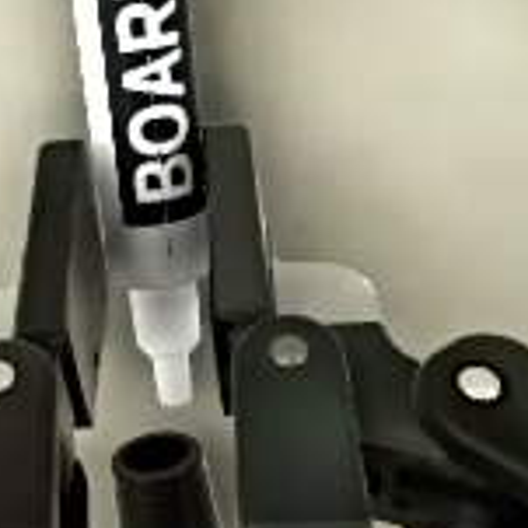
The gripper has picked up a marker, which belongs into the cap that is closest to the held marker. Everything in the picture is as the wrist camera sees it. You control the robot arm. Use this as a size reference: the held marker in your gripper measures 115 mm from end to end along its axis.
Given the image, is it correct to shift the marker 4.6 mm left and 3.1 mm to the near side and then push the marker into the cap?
No. Tilt the marker's back end 3 deg left and 5 deg to the far side, pivoting on its leading end. Then make that move, and slide it straight in.
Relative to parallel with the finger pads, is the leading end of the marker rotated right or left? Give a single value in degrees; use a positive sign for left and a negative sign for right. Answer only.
0
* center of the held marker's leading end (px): (175, 402)
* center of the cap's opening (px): (156, 454)
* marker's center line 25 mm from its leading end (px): (160, 264)
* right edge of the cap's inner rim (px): (189, 448)
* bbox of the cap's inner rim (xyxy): [123, 436, 188, 473]
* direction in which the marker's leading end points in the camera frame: [0.10, 0.95, 0.28]
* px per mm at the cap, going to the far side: 3.2
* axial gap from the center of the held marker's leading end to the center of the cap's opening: 6.8 mm
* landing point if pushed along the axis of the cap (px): (181, 439)
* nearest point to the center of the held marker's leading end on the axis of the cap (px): (149, 416)
